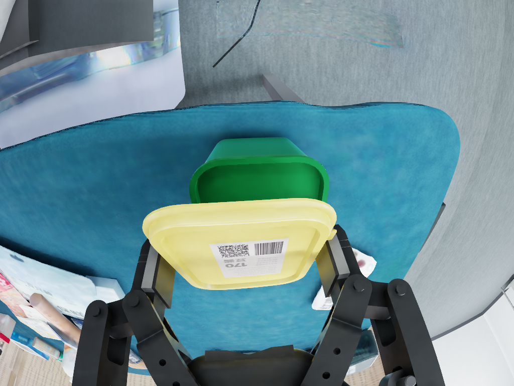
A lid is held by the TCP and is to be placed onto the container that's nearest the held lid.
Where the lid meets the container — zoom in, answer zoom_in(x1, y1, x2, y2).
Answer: zoom_in(40, 70, 320, 350)
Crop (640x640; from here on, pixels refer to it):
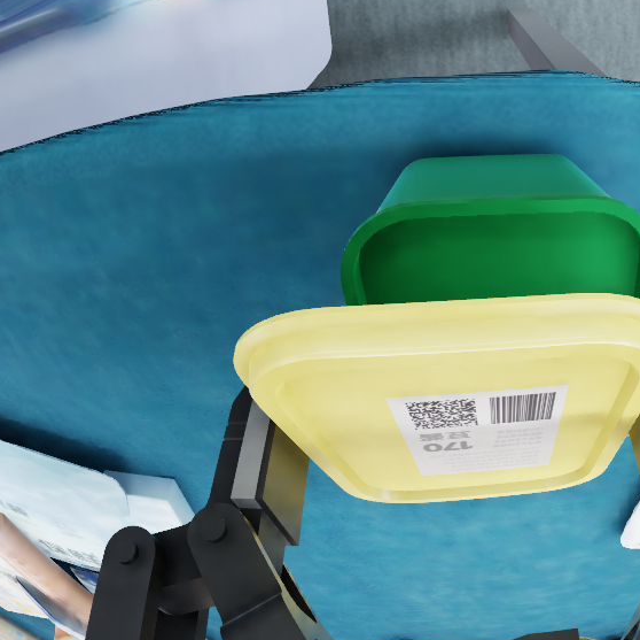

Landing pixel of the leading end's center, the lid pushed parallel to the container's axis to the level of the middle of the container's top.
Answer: (464, 351)

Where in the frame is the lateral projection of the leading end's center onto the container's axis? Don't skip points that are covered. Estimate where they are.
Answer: (517, 438)

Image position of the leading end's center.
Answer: (467, 424)

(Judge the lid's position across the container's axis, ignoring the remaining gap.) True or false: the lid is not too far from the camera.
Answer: True

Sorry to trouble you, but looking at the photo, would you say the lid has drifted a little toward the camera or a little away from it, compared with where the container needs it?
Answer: toward

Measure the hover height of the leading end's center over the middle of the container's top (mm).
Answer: 23.7

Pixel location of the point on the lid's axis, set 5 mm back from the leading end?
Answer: (469, 446)

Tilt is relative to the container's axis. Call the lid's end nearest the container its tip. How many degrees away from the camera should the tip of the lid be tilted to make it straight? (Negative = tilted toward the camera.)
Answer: 20°

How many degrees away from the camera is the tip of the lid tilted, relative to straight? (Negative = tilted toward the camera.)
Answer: -20°

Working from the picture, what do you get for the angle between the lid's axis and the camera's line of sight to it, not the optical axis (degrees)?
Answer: 69

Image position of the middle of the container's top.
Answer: (507, 367)
